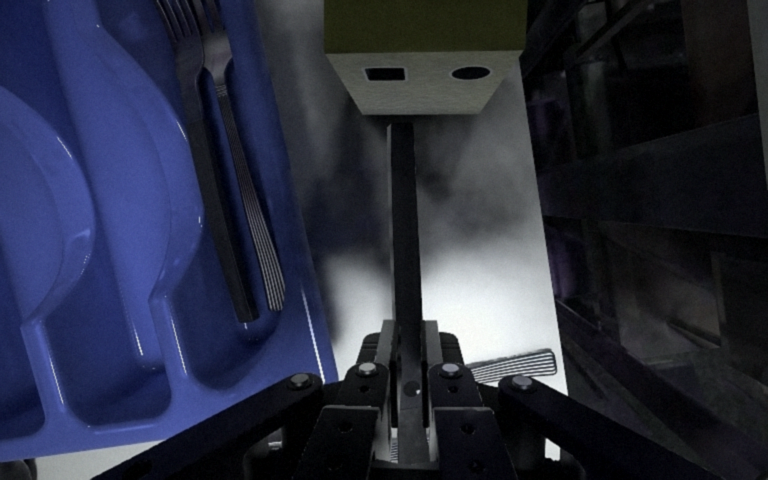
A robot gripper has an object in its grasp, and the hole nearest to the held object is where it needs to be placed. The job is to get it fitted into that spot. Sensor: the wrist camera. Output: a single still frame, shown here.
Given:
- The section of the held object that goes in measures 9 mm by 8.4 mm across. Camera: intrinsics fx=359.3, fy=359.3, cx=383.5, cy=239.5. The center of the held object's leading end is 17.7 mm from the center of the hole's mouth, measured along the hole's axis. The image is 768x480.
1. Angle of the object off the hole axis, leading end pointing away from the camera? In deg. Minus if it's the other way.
-2

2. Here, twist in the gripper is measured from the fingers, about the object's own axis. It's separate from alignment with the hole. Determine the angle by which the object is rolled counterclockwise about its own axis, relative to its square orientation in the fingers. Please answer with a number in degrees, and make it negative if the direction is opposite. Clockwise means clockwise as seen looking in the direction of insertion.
-15

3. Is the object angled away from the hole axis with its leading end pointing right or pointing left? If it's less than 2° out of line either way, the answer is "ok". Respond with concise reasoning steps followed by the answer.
Leading end at (400, 124)
50 mm back along its center line: (405, 257)
If it were straight, that would be at (397, 258)
The difference has a component of 8.4 px right
At about 2.59 px/mm, that's 8.4 / 2.59 = 3.2 mm
Its rear end leans asin(3.2 / 50) = 4° that way, so its leading end points left
Answer: left

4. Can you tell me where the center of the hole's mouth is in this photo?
(385, 74)

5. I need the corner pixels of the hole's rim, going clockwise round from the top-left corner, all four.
(364, 68), (404, 67), (405, 80), (369, 80)

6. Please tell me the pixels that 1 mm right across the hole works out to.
2.7

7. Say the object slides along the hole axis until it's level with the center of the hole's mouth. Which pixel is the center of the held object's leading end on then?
(401, 74)

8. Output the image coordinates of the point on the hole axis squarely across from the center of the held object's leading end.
(384, 124)
